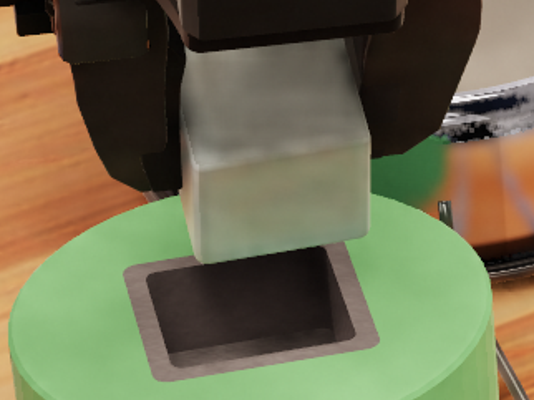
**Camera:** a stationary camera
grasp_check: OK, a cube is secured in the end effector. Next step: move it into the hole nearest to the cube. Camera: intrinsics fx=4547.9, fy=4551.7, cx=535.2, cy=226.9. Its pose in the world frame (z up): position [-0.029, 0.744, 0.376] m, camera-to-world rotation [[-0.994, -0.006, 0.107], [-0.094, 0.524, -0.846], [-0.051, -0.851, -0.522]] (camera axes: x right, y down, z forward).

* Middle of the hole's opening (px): (249, 305)
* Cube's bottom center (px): (267, 186)
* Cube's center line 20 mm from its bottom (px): (266, 98)
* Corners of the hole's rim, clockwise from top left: (143, 273), (324, 244), (358, 338), (172, 369)
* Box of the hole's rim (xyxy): [143, 244, 358, 369]
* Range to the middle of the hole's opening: 64.5 cm
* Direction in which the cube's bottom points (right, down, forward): [-0.04, 0.60, 0.80]
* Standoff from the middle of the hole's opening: 17 mm
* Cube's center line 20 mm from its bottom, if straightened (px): (255, 62)
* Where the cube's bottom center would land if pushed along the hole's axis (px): (276, 287)
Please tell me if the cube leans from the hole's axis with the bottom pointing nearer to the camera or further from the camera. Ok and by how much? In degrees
Further, 22°
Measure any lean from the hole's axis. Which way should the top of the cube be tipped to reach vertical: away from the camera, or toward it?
away
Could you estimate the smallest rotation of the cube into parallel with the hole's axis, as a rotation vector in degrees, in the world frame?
[21, 7, 0]
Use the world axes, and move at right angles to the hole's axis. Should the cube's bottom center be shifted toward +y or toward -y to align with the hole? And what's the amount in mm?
+y, 5 mm
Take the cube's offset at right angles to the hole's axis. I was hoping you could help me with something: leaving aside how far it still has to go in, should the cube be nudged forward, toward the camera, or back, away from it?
forward
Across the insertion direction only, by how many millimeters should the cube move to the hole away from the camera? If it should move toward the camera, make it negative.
-4 mm
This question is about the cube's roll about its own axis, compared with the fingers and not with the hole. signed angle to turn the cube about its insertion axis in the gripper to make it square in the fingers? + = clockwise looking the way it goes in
+4°
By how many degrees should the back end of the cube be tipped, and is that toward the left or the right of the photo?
3°, toward the left.
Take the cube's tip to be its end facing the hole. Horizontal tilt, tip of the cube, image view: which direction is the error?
Left
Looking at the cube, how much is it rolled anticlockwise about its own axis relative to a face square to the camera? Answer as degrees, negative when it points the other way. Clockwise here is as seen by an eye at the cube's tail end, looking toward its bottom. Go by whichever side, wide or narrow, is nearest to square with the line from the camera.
11
